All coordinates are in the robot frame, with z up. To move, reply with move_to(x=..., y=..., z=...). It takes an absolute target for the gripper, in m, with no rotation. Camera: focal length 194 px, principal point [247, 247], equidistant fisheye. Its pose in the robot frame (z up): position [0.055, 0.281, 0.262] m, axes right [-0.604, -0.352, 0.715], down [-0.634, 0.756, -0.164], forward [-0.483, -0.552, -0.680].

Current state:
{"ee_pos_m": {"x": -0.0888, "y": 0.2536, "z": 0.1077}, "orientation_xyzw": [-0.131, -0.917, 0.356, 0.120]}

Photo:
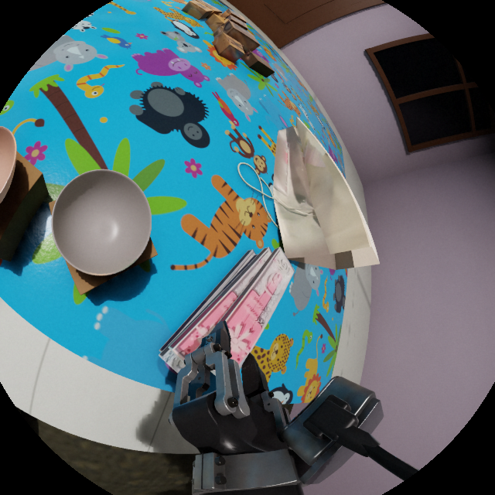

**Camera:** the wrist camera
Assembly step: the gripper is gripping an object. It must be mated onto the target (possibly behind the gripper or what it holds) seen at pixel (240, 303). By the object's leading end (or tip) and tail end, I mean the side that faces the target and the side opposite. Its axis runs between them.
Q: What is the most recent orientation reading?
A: [-0.131, -0.917, 0.356, 0.120]

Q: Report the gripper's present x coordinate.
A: -0.0888
